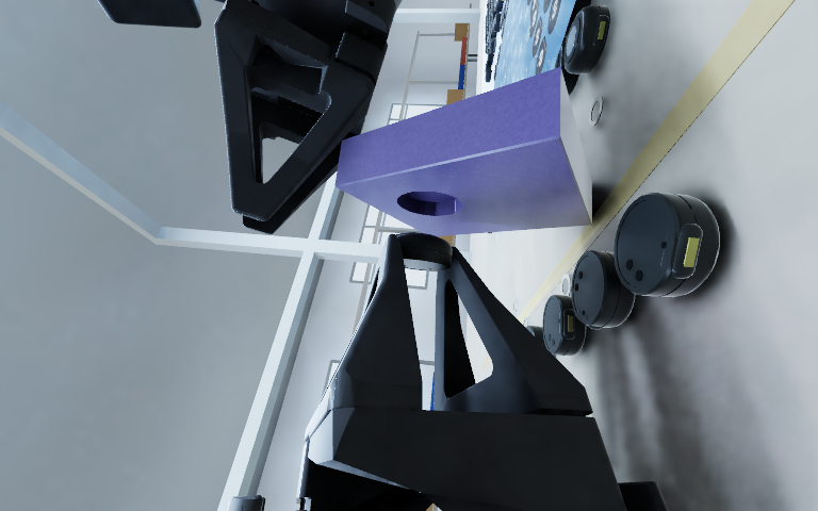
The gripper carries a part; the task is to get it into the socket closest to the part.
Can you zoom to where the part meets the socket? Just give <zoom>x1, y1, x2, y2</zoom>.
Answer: <zoom>350, 160, 490, 300</zoom>
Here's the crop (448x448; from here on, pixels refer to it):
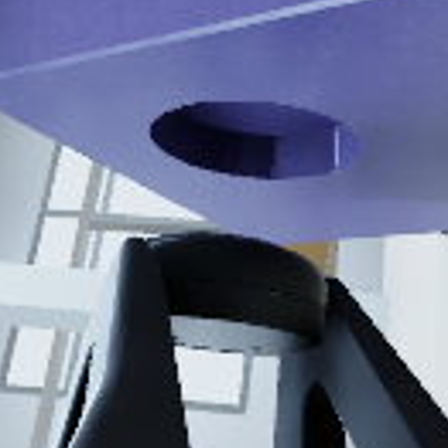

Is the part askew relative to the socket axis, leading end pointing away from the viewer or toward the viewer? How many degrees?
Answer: 1 degree toward

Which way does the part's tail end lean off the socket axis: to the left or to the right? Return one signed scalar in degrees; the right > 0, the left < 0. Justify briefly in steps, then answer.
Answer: Leading end at (224, 249)
10 mm back along its center line: (216, 318)
If it were straight, that would be at (217, 318)
The difference has a component of 1.0 px to the left
At about 7.25 px/mm, that's 1.0 / 7.25 = 0.1 mm
Its tail end leans asin(0.1 / 10) = 1° that way, so its leading end points to the right
Answer: -1

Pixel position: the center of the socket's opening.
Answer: (255, 144)

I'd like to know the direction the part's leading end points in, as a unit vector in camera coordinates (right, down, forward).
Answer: [0.12, -0.98, 0.18]

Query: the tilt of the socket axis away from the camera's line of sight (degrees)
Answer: 69

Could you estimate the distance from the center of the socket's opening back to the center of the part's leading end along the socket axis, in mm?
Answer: 17.2

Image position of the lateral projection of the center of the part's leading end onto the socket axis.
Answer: (244, 257)

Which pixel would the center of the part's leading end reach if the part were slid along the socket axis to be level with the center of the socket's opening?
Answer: (236, 134)
